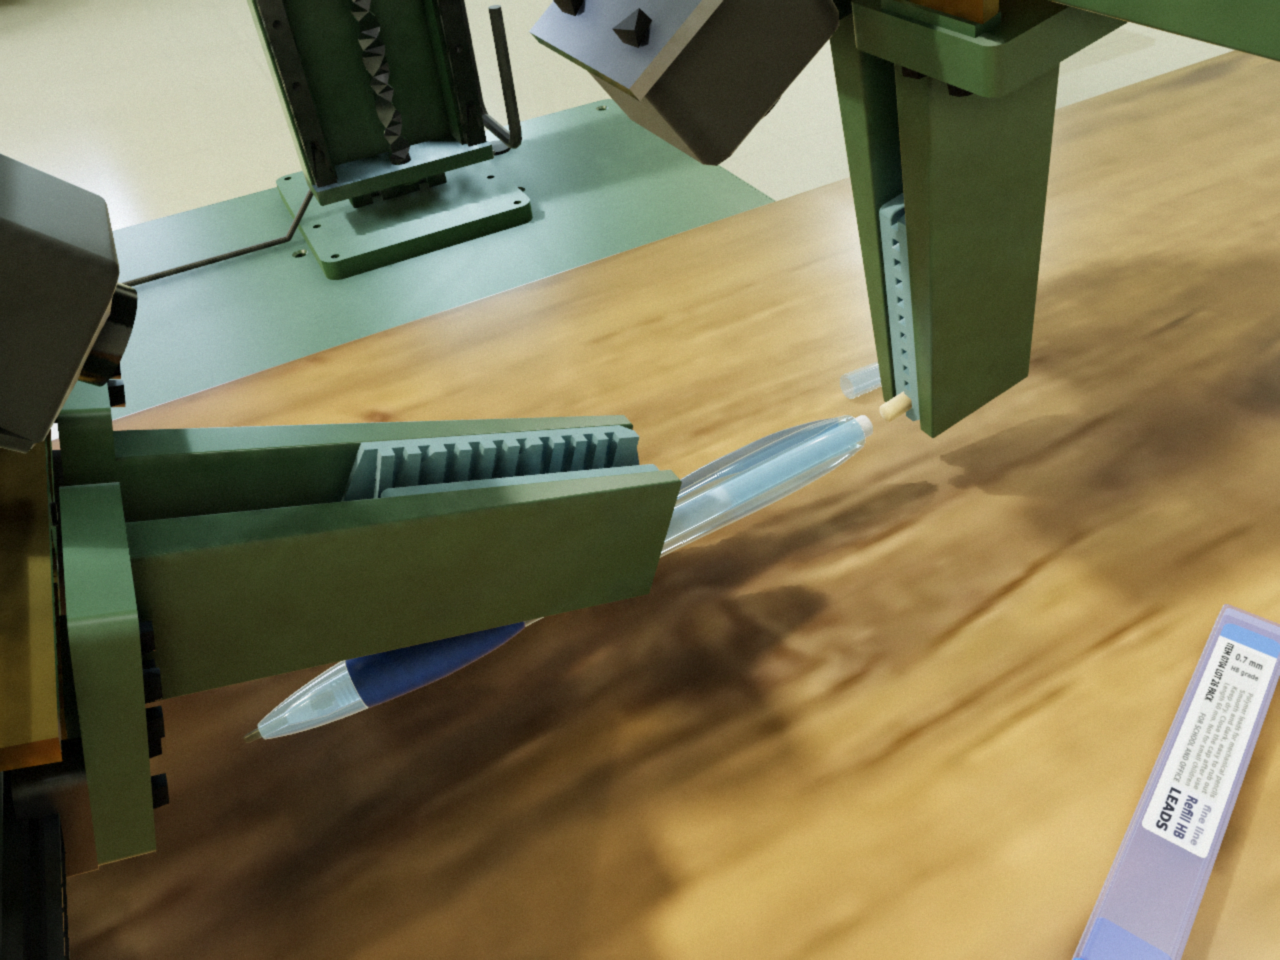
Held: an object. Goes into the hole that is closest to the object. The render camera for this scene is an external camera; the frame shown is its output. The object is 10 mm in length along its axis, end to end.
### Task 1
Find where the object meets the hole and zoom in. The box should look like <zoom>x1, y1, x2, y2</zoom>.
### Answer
<zoom>830, 360, 930, 460</zoom>
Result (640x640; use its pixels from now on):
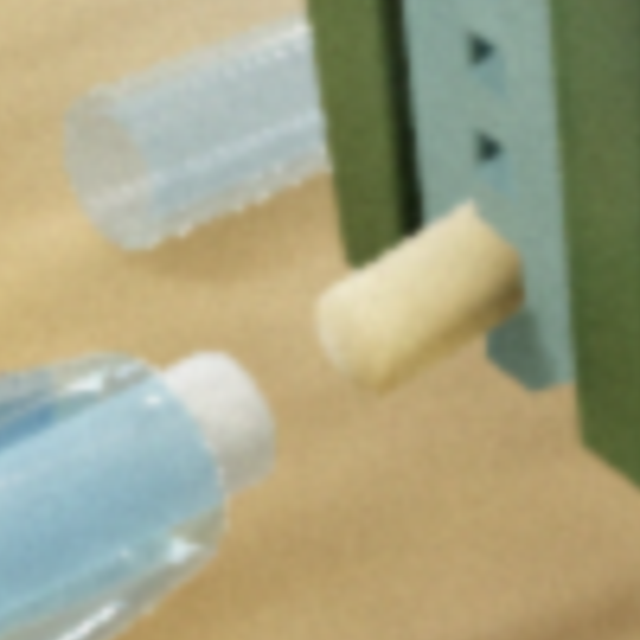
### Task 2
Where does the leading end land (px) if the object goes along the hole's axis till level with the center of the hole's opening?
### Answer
[269, 388]
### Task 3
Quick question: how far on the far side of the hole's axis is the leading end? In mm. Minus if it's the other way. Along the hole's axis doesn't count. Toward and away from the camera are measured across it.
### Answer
-2.7
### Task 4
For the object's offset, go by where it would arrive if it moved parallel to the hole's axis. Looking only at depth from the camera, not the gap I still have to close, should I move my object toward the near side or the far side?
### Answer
Toward the far side.
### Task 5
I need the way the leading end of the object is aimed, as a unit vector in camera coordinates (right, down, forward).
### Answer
[-0.84, 0.51, -0.18]
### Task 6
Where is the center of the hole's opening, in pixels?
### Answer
[235, 415]
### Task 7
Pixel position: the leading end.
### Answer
[349, 347]
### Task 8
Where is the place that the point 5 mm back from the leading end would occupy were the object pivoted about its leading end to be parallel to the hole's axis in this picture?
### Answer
[484, 279]
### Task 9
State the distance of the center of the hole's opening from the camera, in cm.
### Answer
18.7 cm
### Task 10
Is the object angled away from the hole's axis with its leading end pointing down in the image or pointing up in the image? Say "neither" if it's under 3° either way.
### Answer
down
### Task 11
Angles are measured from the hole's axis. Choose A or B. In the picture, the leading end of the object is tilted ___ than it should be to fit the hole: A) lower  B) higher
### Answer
A
